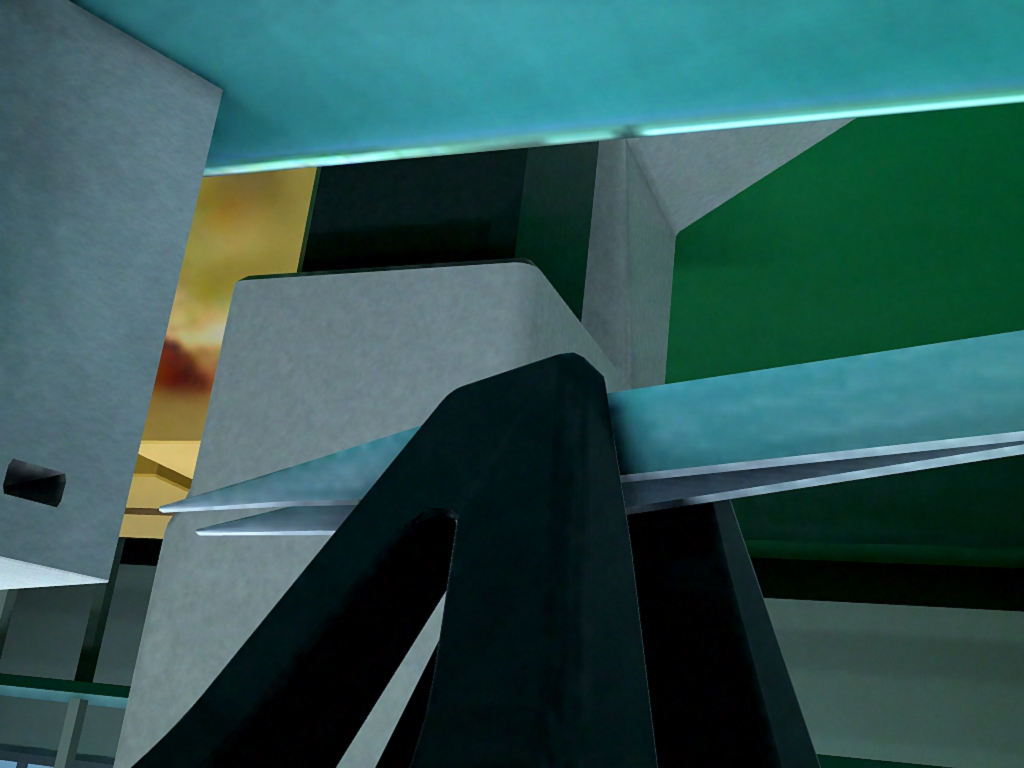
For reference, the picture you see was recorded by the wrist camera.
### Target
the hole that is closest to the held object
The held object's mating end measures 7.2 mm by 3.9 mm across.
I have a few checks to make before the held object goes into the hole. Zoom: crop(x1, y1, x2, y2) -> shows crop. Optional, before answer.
crop(0, 228, 540, 768)
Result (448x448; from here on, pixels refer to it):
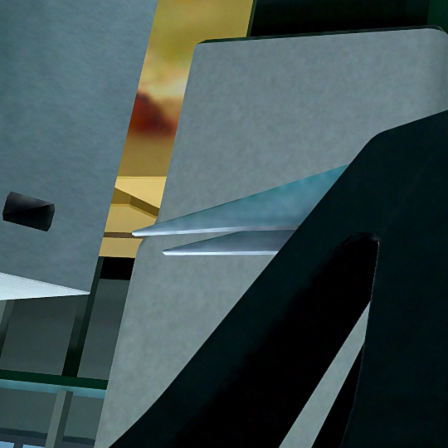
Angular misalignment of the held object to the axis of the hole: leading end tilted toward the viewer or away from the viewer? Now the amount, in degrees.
0°
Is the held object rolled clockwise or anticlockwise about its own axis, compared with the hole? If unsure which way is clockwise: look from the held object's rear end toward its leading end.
Clockwise
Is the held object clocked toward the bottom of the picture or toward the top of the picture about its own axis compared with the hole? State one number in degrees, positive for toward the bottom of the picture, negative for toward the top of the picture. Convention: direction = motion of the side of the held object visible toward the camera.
-16
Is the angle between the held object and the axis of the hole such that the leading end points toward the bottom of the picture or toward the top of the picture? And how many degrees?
Down, 1°
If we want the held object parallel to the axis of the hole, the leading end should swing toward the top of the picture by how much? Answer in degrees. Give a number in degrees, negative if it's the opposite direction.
1
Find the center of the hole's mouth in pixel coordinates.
(29, 211)
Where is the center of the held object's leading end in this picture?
(150, 242)
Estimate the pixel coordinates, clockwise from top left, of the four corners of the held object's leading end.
(133, 229), (168, 251), (166, 256), (130, 234)
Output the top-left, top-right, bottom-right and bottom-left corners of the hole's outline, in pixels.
(8, 190), (56, 204), (49, 232), (0, 219)
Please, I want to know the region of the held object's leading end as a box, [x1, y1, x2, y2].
[130, 229, 168, 256]
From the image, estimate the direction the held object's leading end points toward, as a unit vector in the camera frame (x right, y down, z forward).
[-0.72, 0.16, 0.67]
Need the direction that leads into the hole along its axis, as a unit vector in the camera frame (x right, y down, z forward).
[-0.73, 0.15, 0.67]
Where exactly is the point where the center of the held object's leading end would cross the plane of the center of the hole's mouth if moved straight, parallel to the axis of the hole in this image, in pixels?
(35, 257)
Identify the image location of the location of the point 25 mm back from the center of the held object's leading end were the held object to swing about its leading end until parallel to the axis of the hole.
(263, 228)
